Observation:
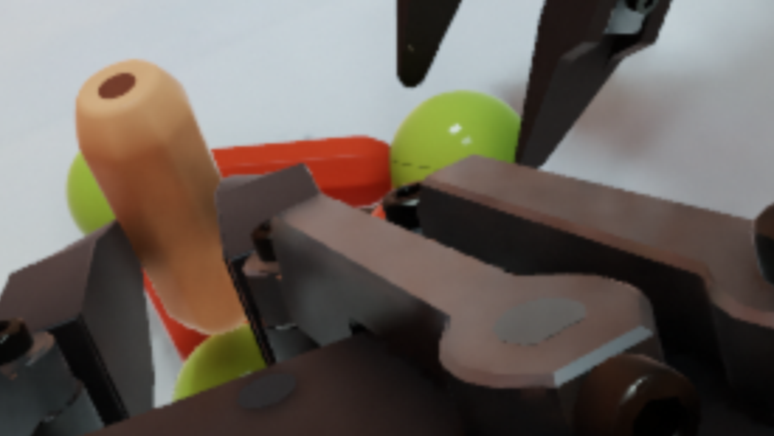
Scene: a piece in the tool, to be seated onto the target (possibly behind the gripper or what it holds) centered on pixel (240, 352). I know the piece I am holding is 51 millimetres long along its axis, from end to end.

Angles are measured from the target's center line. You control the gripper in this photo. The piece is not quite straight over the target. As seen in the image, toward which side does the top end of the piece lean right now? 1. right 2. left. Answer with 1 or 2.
2
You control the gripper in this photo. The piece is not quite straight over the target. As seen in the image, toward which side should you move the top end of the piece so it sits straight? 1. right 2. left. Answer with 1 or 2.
1
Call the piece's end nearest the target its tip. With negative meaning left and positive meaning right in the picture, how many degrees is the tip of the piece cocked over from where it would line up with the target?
5.5°
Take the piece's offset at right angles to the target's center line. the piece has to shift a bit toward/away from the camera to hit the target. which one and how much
toward, 2.6 mm
